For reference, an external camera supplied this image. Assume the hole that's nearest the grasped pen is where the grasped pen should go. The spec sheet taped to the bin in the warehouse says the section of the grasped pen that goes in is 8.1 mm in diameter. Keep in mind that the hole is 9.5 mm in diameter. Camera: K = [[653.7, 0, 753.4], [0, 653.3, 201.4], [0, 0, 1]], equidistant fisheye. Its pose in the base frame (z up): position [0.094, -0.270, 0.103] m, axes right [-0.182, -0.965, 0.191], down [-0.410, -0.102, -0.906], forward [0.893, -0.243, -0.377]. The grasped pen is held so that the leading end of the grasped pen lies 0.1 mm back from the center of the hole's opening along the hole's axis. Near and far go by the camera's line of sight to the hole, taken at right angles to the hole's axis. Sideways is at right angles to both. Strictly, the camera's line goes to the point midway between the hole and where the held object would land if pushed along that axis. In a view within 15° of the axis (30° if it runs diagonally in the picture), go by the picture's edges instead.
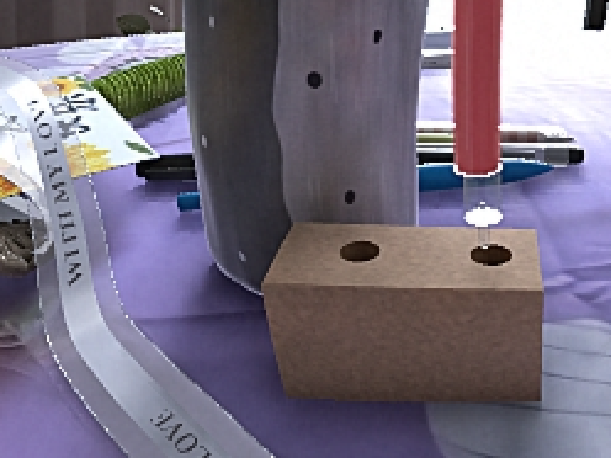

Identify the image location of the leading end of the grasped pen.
(484, 246)

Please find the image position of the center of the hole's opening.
(491, 254)

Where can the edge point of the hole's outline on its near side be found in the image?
(491, 265)

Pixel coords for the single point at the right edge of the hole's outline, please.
(512, 255)

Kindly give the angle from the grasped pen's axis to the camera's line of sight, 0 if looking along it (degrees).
60

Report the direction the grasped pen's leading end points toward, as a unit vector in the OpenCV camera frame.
[-0.14, 0.90, 0.41]

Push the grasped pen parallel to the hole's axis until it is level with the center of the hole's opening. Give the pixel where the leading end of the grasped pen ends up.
(484, 247)

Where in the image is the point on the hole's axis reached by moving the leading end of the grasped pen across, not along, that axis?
(491, 254)

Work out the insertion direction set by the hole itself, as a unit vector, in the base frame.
[0.00, 0.00, -1.00]

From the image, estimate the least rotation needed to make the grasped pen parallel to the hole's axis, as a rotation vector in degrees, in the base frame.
[3, 1, 0]

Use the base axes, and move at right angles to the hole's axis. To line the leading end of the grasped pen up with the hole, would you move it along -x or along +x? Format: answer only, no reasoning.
-x

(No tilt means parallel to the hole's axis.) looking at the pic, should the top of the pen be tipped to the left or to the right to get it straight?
right

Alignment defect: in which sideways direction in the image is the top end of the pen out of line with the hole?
Left

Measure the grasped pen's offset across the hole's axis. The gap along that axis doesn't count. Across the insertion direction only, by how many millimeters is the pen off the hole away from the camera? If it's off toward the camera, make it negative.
+3 mm
